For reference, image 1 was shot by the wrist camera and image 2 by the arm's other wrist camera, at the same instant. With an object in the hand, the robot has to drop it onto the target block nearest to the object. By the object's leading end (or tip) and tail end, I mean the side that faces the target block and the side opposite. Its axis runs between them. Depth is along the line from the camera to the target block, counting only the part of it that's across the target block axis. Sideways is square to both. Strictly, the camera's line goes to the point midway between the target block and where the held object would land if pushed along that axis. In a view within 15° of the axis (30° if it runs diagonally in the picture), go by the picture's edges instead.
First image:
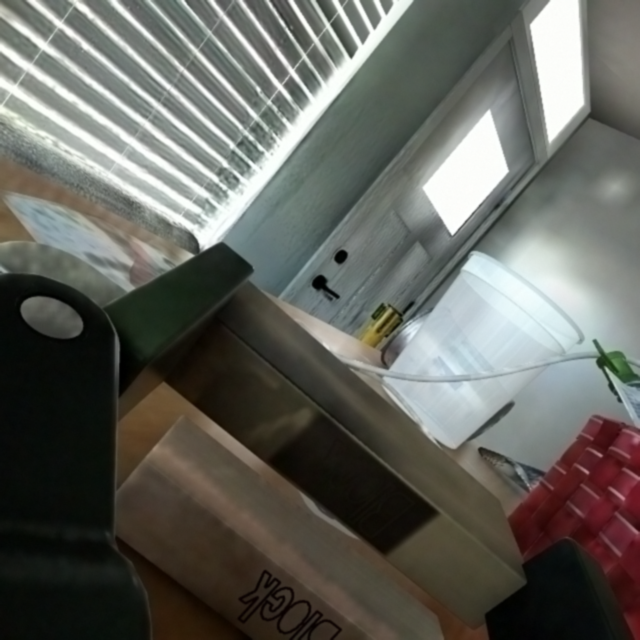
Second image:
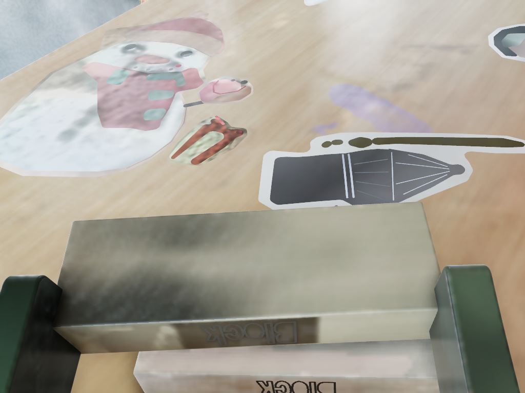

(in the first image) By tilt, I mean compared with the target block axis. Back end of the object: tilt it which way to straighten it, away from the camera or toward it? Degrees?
Away from the camera, 8°
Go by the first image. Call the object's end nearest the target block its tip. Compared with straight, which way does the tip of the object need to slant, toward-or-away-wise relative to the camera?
Toward the camera
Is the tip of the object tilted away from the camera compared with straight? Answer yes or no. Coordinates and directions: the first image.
yes
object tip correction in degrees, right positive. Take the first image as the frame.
6
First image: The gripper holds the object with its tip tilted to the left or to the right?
The tip is tilted to the left.
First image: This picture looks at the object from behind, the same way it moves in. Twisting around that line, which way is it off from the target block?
Counterclockwise.
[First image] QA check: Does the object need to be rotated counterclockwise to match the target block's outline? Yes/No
No
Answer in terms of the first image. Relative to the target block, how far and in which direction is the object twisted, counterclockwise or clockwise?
It's twisted 5° counterclockwise.
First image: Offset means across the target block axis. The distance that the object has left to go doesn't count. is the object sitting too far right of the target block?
no
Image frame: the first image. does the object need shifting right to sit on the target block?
yes
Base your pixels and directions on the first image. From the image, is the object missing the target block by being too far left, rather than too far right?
Yes
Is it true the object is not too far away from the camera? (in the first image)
Yes
